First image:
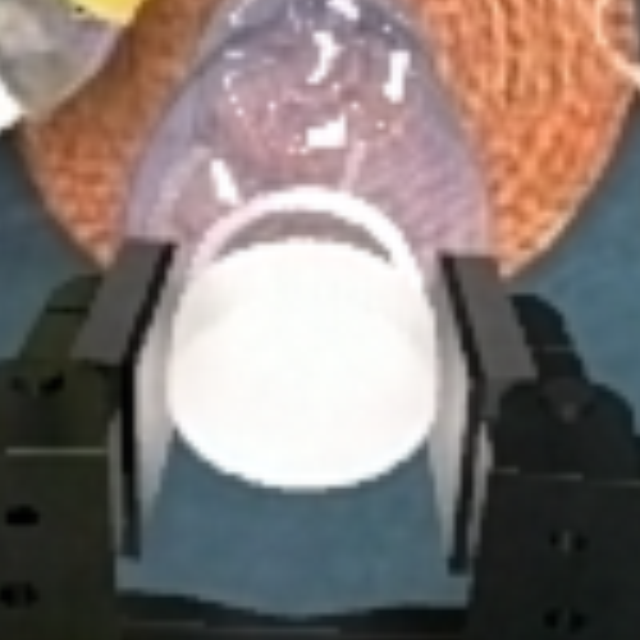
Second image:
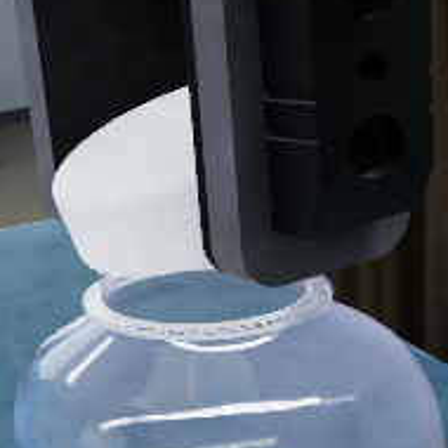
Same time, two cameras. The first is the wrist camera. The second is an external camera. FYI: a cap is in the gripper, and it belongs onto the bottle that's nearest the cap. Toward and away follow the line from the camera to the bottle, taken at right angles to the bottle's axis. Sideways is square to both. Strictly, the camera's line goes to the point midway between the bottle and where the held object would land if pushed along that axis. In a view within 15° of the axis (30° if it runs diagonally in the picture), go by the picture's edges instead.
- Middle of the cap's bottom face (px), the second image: (196, 207)
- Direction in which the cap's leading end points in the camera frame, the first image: [0.04, -0.56, 0.83]
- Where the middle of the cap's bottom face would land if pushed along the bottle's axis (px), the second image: (202, 290)
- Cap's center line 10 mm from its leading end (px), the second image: (166, 142)
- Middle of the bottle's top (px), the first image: (303, 303)
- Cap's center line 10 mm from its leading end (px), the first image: (302, 401)
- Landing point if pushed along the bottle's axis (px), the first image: (306, 303)
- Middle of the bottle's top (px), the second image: (201, 289)
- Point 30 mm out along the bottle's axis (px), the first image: (299, 409)
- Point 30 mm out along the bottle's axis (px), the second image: (183, 65)
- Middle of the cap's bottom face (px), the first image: (304, 339)

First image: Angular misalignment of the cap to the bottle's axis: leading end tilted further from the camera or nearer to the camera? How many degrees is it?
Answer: 21° nearer

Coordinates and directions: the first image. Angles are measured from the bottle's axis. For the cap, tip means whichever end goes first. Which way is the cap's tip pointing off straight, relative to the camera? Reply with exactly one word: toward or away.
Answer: toward

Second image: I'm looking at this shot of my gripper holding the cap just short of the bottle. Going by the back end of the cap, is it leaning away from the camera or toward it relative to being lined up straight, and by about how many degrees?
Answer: Toward the camera, 12°
